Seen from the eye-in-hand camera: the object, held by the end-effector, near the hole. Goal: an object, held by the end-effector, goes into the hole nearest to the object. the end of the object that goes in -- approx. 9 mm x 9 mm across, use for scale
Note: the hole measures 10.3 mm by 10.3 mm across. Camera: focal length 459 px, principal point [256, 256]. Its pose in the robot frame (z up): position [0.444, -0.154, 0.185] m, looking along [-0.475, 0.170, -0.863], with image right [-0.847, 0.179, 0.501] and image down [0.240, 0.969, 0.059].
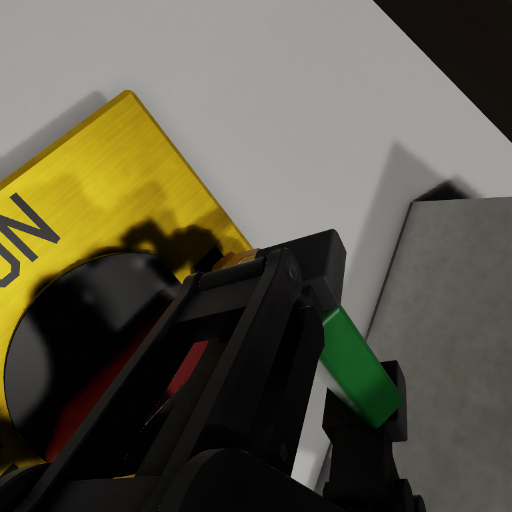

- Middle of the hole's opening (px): [213, 267]
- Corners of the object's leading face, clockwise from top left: [210, 266], [227, 250], [240, 266], [223, 281]
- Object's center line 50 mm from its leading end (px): [297, 323]
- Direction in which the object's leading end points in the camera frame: [-0.42, -0.27, 0.87]
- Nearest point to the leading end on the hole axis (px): [228, 270]
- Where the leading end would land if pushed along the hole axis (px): [211, 263]
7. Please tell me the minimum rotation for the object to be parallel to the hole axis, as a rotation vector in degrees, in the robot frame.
[11, -7, 0]
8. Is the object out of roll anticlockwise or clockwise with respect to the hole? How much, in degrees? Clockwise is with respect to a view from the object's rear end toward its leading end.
Anticlockwise, 1°
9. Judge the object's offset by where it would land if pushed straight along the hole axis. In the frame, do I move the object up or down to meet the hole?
down
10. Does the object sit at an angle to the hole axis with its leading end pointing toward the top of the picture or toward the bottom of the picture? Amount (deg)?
Up, 13°
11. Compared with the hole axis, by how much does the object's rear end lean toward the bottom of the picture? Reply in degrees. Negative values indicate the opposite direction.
13
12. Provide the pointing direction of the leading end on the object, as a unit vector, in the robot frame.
[-0.12, -0.18, -0.98]
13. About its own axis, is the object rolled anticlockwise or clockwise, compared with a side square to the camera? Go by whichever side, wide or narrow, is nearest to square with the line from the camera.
Clockwise
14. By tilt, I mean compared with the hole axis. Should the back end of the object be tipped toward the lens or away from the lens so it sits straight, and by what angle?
Away from the lens, 2°
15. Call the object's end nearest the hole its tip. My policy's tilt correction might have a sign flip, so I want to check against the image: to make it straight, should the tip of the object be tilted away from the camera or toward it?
The tip should be tilted toward the camera.
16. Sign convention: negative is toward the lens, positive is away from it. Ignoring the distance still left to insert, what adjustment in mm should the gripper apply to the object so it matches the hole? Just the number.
1.2
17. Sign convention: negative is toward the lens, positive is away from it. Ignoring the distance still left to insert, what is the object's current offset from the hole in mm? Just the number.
-1.2
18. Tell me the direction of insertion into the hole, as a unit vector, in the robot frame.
[0.00, 0.00, -1.00]
